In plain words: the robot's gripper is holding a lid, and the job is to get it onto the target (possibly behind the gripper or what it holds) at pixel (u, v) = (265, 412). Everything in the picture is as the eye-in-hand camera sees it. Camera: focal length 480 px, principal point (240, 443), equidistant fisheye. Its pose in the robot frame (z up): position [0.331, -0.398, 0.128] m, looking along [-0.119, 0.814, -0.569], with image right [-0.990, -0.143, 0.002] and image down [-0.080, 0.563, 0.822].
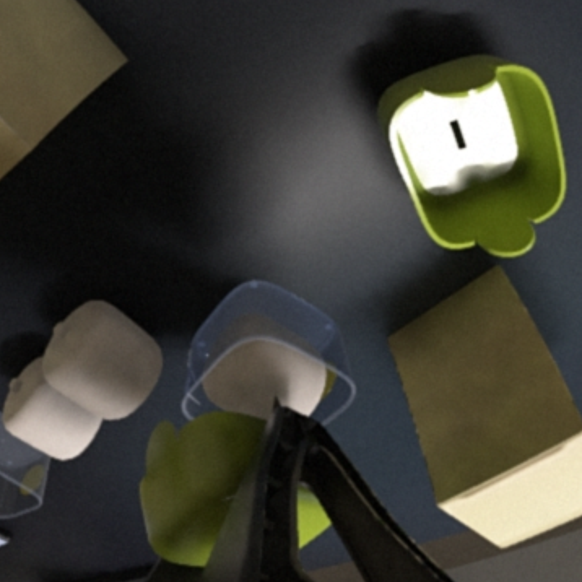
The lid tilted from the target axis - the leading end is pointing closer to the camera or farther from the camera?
farther
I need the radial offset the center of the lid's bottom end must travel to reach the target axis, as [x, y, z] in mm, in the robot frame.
[-11.8, 1.4, 0.0]
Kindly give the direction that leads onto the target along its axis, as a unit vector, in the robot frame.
[0.00, 0.00, -1.00]
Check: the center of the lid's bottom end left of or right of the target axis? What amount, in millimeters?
left, 11 mm
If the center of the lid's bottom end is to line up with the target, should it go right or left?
right
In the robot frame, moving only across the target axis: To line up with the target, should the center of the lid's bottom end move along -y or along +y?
+y
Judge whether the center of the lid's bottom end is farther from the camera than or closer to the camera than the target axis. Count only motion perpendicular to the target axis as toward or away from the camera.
closer
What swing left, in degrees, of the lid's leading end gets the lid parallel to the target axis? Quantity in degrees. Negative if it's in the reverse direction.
-12
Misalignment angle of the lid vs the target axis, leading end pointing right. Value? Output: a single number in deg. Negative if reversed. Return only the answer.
-12
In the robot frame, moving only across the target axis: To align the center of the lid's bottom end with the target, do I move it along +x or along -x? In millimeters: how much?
-x, 12 mm
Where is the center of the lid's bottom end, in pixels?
(227, 444)
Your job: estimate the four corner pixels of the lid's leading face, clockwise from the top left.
(163, 415), (295, 452), (278, 468), (148, 436)
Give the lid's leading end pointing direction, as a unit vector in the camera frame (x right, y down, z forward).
[-0.20, -0.77, 0.60]
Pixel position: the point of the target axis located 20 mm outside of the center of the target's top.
(267, 467)
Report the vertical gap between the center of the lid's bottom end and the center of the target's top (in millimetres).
14 mm
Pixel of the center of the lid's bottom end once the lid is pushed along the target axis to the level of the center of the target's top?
(227, 405)
